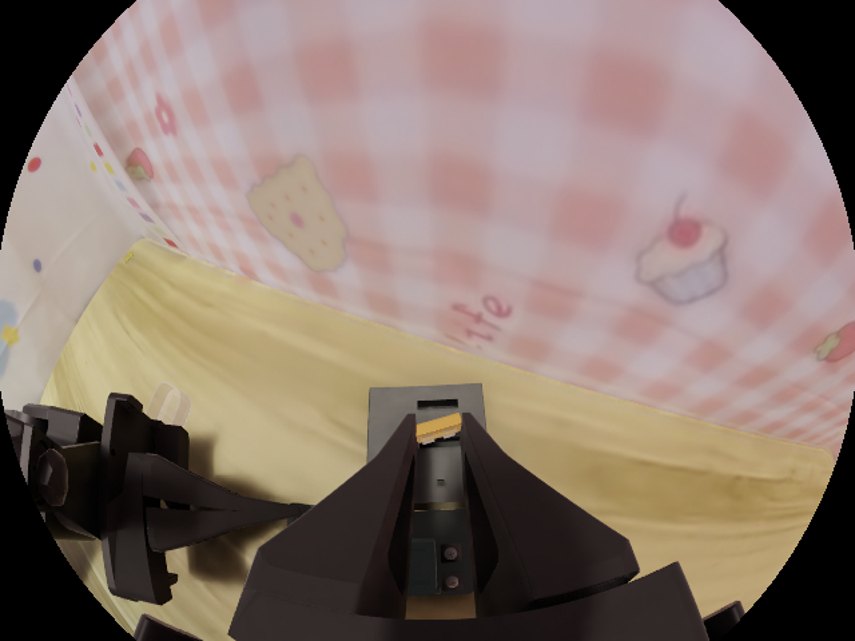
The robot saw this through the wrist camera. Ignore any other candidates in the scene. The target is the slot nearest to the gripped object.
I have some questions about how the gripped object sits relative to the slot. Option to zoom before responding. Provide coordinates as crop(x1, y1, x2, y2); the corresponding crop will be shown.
crop(360, 350, 500, 490)
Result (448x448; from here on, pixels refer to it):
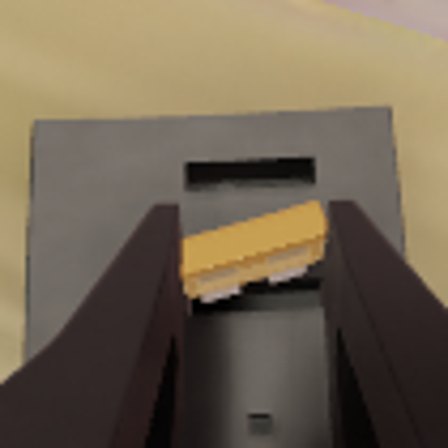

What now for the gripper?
Swing the gripped object's top 8.6 deg toward the bottom of the picture, pivoting on its leading end. Twist it 14.5 deg clockwise, as seen from its top. Then push it straight in.

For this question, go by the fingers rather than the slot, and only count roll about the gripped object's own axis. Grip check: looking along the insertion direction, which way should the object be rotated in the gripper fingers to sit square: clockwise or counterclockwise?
Clockwise
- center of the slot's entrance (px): (255, 296)
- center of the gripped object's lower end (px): (254, 286)
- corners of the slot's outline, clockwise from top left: (186, 284), (322, 277), (324, 308), (186, 314)
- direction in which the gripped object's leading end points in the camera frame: [0.07, 0.66, 0.75]

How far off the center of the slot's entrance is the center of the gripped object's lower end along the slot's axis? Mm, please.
Unclear when looking along the axis: about 0 to 13 mm. A side view would settle it.
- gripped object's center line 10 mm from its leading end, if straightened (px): (253, 272)
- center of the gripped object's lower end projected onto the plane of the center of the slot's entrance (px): (255, 293)
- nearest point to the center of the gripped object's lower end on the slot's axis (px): (254, 289)
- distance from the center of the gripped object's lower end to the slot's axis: 0 mm
